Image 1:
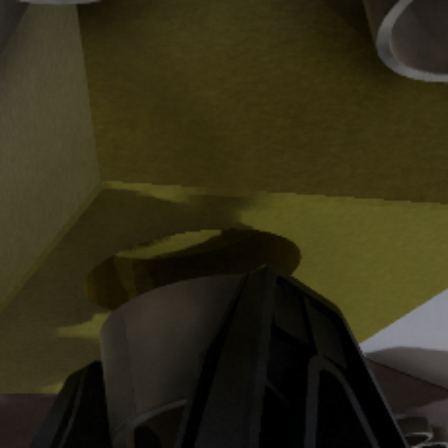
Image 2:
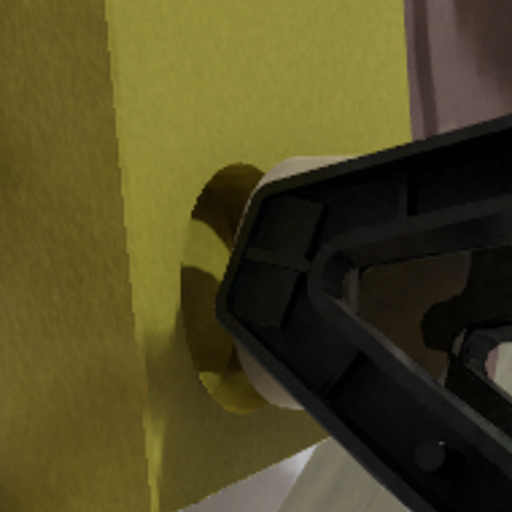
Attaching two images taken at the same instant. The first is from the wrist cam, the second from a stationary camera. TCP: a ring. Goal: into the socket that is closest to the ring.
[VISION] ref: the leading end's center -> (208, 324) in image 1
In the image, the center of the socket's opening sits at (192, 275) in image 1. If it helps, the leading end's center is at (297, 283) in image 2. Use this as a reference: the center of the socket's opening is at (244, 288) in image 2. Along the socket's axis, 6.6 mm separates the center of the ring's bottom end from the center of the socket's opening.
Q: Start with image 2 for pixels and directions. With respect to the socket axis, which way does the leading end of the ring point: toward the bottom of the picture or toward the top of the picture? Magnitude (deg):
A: Up, 4°
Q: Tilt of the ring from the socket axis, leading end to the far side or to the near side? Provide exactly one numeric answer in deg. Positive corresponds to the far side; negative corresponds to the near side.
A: 4
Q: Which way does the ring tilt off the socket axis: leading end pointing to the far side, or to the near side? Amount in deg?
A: Far side, 4°
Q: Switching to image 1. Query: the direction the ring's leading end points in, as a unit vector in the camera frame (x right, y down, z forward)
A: [-0.12, -0.86, 0.49]
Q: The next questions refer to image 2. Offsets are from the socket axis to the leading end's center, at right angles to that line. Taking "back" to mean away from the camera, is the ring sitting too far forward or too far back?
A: too far forward
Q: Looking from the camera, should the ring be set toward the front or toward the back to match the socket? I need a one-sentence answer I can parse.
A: It should be set toward the back.
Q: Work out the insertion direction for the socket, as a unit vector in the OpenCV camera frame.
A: [-0.82, -0.03, 0.57]
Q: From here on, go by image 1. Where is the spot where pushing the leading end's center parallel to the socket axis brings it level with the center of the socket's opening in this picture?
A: (199, 272)
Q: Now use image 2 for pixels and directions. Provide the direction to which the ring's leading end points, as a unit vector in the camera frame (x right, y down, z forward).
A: [-0.78, -0.09, 0.62]
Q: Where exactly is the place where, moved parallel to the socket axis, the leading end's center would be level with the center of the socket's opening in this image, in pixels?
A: (240, 284)
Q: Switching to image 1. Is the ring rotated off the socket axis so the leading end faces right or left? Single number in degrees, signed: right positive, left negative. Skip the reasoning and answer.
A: 0
